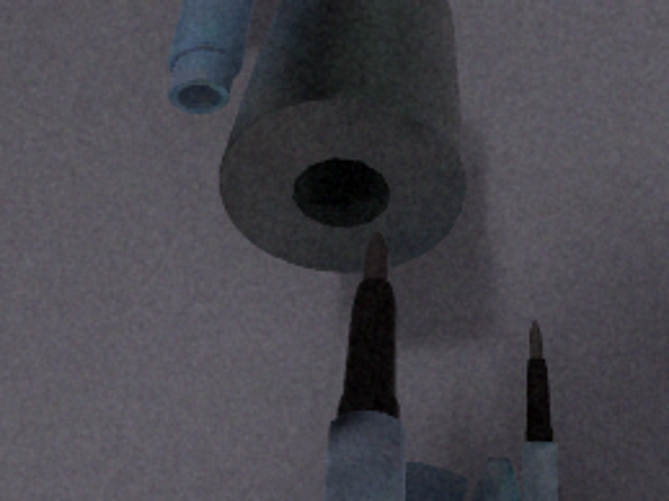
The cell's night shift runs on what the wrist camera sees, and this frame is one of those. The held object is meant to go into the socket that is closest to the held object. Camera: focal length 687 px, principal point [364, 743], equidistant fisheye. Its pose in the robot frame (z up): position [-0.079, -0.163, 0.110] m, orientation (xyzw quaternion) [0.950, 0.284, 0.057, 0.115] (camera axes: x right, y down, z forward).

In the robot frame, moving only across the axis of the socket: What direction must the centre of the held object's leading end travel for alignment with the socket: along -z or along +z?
-z
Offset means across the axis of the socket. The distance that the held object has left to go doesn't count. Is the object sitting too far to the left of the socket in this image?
No
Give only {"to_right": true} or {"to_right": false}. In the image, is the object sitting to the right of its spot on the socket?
{"to_right": true}
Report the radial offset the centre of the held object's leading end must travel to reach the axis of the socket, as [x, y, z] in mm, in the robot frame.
[-2.7, -2.4, -2.0]
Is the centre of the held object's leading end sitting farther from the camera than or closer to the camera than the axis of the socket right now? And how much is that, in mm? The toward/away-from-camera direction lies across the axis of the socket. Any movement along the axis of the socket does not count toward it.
2 mm closer
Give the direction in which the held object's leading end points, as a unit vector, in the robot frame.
[-0.47, 0.81, -0.34]
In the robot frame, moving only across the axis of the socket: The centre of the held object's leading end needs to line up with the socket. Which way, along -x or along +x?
-x
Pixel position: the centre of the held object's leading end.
[378, 234]
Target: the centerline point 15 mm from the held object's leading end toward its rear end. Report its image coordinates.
[370, 364]
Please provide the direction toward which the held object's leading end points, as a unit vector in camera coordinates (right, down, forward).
[0.05, -0.99, 0.10]
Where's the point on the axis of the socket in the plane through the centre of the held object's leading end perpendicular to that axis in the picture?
[334, 248]
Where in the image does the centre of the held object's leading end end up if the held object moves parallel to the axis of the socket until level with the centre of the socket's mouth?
[381, 180]
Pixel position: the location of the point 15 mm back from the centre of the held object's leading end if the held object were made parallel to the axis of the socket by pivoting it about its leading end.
[370, 363]
